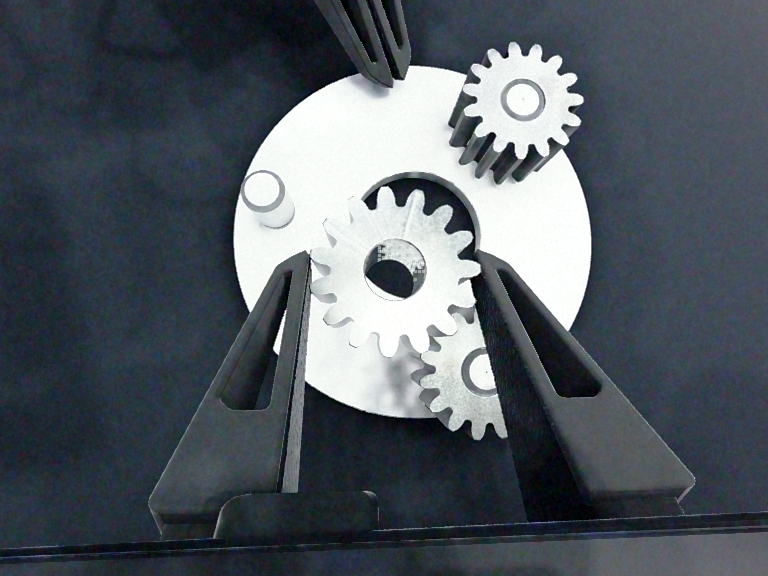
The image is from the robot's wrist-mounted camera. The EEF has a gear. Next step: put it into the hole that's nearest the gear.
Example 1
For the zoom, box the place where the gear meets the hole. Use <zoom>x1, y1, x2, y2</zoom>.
<zoom>240, 90, 620, 470</zoom>
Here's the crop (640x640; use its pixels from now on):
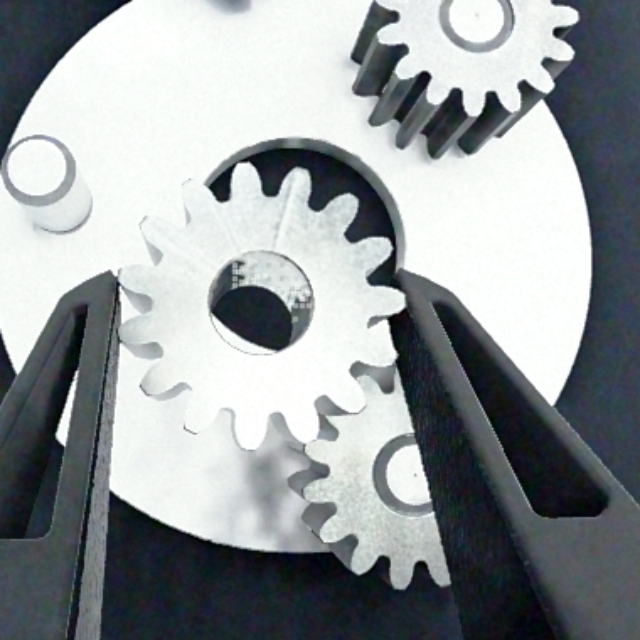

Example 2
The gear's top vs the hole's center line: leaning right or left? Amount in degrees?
0 degrees

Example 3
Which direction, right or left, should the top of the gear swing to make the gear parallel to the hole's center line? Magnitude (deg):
0 degrees

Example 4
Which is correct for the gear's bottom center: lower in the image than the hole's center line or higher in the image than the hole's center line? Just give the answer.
lower

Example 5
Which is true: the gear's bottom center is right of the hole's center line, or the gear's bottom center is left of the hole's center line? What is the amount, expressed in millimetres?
12.3 mm left

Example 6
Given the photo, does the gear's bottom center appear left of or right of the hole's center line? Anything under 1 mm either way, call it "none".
left

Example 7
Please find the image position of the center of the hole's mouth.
[296, 243]

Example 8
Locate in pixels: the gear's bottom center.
[251, 326]

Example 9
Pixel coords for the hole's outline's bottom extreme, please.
[297, 354]

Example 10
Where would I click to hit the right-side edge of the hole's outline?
[406, 244]

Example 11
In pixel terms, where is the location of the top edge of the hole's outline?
[295, 135]

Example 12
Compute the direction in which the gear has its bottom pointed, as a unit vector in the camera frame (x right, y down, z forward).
[-0.05, 0.12, 0.99]

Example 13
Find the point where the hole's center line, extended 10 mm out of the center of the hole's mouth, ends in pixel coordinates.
[302, 232]

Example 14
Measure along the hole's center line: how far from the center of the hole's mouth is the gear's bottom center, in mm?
Can't tell exactly when looking along the axis: probably 25 to 43 mm. A side view would help.

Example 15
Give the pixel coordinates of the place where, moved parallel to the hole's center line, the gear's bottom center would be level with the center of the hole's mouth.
[241, 343]

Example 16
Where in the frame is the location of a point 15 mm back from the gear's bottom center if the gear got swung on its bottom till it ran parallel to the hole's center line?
[256, 314]
